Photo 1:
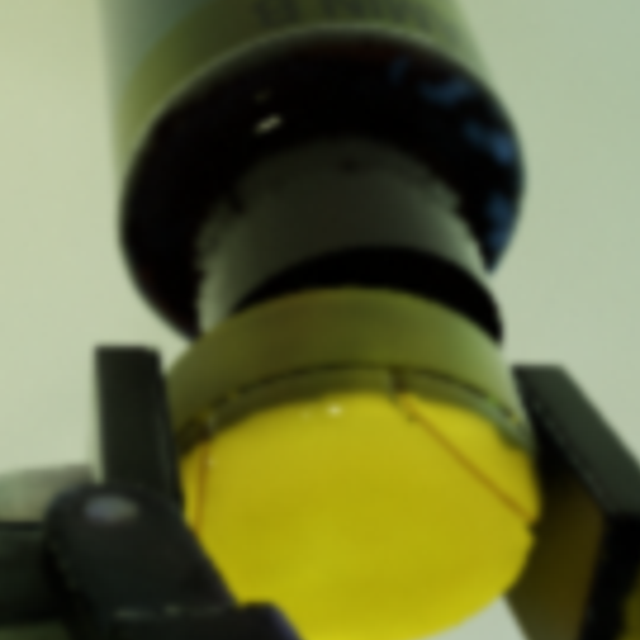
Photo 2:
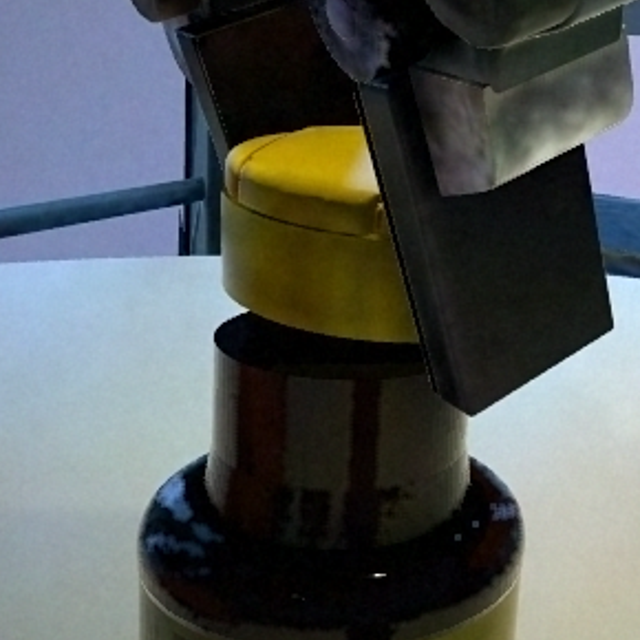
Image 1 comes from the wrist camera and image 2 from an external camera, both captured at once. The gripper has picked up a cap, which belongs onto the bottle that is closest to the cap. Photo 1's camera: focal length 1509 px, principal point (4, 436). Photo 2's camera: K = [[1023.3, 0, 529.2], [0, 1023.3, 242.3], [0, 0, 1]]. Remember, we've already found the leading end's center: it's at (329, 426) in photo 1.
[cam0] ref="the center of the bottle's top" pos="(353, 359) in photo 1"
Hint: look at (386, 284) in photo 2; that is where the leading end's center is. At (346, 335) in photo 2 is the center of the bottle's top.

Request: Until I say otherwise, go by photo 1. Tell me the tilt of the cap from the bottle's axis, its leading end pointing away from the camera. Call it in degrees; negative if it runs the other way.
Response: 1
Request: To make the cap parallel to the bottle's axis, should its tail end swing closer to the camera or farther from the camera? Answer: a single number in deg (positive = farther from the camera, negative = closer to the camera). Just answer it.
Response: 1
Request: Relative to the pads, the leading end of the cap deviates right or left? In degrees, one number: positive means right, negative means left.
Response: 1
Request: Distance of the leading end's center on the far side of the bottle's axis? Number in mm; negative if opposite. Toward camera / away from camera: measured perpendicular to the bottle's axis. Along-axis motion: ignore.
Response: 2
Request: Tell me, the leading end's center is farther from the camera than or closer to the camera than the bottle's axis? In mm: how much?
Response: farther, 2 mm
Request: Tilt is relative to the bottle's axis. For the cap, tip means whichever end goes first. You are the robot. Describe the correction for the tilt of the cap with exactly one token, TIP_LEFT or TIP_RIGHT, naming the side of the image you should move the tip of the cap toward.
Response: TIP_LEFT
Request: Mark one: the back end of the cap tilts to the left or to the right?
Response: left
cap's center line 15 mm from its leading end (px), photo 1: (343, 531)
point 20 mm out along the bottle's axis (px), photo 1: (387, 494)
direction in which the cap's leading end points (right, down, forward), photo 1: [0.05, -0.72, 0.69]
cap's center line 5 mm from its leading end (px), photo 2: (389, 246)
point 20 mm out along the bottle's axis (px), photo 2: (353, 179)
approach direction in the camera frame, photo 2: [-0.08, 0.97, 0.21]
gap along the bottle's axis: 7 mm
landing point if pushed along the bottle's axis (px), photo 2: (383, 339)
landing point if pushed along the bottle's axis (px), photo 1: (319, 380)
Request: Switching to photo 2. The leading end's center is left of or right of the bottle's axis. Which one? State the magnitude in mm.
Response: right, 5 mm
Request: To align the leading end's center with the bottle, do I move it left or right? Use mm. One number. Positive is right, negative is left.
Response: -5
